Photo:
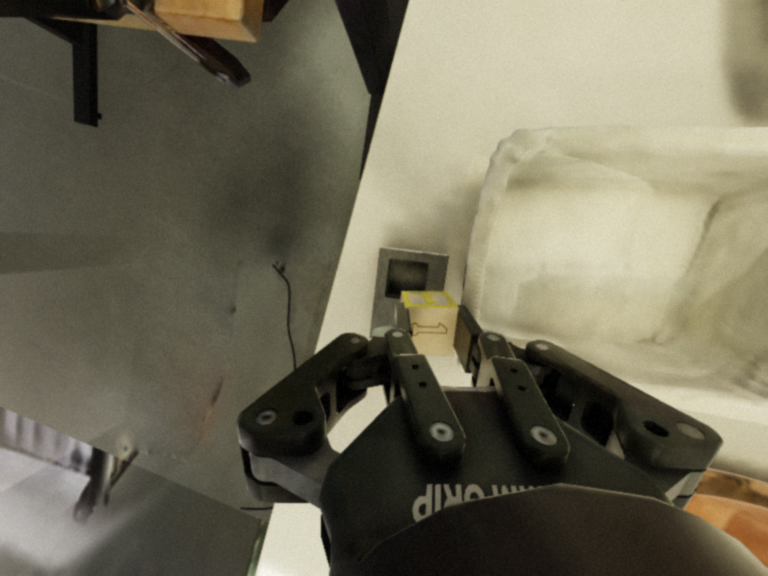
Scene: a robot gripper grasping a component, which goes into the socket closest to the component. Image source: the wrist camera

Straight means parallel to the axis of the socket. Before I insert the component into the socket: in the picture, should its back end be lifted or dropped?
Lifted
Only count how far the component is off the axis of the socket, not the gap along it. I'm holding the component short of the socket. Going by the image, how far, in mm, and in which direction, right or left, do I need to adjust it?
14.3 mm, left
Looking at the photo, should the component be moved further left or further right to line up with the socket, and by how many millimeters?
Further left, 14.3 mm
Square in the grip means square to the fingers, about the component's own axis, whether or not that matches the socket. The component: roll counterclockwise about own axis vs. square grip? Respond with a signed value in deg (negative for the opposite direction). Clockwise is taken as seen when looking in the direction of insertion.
1
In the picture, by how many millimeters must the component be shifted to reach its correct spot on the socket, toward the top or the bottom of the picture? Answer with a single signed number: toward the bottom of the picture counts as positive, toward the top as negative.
-16.5 mm
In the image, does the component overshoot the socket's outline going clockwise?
No.
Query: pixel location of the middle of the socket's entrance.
(406, 280)
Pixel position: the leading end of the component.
(422, 312)
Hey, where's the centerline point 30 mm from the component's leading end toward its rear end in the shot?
(429, 332)
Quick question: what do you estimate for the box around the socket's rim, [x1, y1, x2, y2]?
[384, 258, 428, 302]
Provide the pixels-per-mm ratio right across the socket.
1.3
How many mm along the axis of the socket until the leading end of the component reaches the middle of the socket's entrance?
Can't tell exactly when looking along the axis: about 32 to 56 mm. A look from the side would settle it.
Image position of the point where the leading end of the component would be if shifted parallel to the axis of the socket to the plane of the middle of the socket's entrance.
(424, 301)
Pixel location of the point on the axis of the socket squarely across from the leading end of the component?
(401, 287)
